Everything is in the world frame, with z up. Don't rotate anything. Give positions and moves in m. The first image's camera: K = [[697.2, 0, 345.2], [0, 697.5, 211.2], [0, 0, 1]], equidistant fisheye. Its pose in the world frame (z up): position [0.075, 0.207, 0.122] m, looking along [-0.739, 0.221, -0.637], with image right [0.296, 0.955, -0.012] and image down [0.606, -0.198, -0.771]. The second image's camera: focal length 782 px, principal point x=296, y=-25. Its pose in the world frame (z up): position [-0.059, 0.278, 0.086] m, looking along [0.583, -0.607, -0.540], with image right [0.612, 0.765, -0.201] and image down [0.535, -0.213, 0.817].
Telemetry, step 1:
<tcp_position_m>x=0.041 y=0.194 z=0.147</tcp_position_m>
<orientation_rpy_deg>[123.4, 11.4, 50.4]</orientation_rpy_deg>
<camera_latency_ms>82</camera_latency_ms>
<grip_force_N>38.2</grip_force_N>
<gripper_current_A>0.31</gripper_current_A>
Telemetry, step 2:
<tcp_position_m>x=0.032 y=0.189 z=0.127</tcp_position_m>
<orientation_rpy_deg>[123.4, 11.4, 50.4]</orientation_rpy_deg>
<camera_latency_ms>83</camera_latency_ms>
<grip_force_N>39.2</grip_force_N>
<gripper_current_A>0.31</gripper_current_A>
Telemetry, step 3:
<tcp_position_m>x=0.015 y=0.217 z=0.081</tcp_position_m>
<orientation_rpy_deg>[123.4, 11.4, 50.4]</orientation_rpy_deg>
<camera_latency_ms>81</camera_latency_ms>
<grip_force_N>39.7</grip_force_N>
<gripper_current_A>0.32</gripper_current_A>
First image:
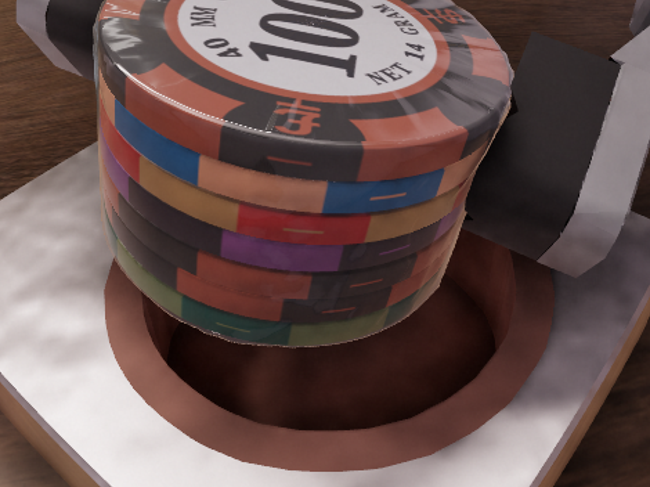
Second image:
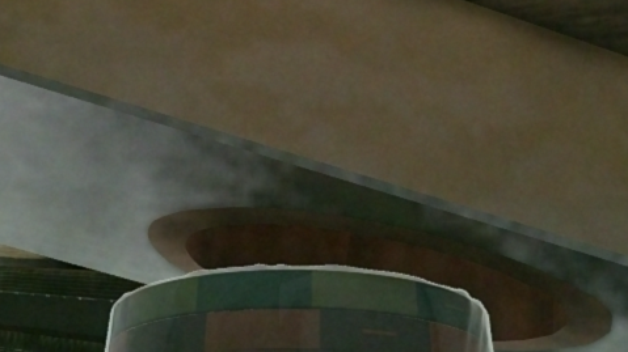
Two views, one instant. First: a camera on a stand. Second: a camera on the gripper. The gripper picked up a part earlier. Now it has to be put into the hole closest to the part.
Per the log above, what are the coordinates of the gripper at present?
x=0.015 y=0.217 z=0.081

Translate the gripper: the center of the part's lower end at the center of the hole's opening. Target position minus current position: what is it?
x=0.006 y=0.004 z=-0.005

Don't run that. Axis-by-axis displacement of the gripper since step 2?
x=-0.017 y=0.028 z=-0.046
